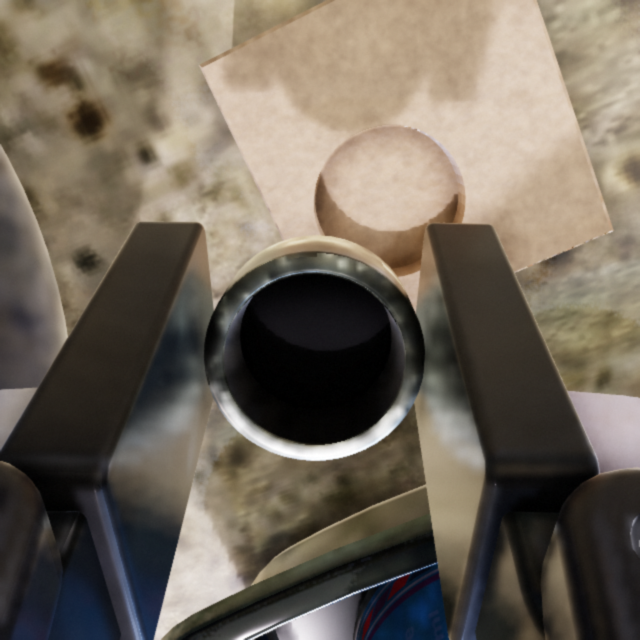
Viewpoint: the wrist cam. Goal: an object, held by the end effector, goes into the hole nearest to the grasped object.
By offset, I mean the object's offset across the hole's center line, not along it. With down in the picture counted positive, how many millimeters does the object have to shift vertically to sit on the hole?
-11.6 mm
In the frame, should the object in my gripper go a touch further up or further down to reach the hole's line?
up
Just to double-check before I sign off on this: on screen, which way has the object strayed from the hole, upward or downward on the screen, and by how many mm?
Downward, 11.6 mm
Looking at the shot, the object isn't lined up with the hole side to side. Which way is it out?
Left
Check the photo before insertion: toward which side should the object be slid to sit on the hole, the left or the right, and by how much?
The right, 11.1 mm
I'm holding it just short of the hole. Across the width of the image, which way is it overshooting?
To the left.
